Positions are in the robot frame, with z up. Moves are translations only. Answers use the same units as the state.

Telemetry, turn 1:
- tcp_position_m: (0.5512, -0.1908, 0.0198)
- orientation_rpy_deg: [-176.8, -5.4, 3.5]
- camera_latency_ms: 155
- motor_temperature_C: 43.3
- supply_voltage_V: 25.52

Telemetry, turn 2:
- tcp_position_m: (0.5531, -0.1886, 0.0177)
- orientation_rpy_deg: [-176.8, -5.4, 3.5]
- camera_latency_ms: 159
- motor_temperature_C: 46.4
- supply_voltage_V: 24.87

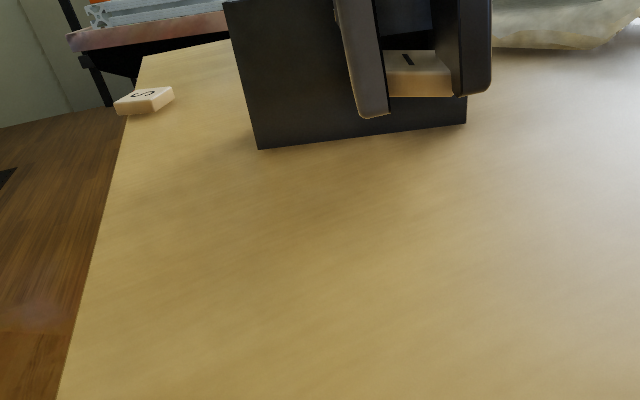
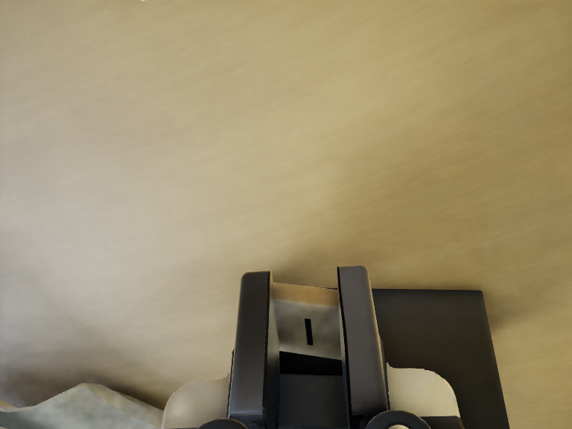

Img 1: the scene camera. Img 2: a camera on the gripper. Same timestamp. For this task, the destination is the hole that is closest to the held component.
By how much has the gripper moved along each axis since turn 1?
(0.0019, 0.0022, -0.0021)
